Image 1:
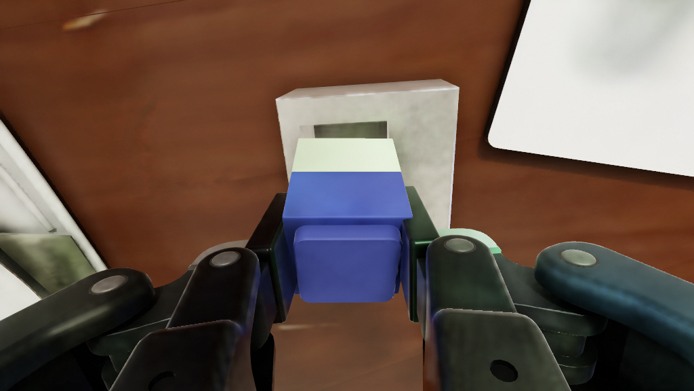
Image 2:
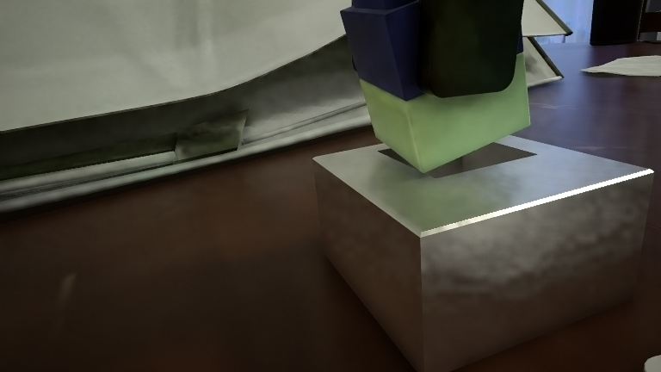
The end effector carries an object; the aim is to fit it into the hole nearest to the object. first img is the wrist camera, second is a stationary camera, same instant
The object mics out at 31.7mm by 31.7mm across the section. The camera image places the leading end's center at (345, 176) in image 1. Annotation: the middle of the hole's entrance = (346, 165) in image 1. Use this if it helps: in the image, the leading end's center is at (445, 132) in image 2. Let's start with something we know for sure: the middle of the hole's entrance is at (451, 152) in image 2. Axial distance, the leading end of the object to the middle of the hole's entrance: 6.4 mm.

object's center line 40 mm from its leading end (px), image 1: (347, 262)
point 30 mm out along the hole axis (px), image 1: (338, 199)
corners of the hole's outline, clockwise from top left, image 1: (299, 125), (388, 120), (390, 203), (309, 205)
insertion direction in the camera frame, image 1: [0.08, -0.41, 0.91]
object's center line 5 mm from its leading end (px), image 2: (442, 116)
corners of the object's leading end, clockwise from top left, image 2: (375, 137), (462, 99), (531, 125), (423, 174)
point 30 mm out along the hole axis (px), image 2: (451, 45)
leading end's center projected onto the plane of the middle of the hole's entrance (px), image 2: (445, 153)
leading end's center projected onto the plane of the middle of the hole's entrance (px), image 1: (346, 170)
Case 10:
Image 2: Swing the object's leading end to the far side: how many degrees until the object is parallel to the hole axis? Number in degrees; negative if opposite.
-12
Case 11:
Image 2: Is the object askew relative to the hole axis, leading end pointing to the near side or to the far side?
far side
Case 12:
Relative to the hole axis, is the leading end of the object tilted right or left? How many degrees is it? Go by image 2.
right, 9°
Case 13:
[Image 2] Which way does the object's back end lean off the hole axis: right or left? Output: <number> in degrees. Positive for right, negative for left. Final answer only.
-9
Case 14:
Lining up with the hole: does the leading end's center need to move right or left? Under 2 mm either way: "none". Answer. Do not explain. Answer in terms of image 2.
none
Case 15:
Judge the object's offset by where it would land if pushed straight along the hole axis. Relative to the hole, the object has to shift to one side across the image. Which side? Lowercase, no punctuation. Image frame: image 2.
right
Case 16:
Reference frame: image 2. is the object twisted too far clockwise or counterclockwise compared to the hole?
clockwise
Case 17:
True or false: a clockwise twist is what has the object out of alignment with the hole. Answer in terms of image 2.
True
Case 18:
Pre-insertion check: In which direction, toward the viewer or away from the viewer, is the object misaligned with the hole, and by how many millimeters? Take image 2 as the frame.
Toward the viewer, 1 mm
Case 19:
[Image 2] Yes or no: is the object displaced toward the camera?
Yes
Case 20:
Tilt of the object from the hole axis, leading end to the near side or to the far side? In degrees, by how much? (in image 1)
near side, 13°
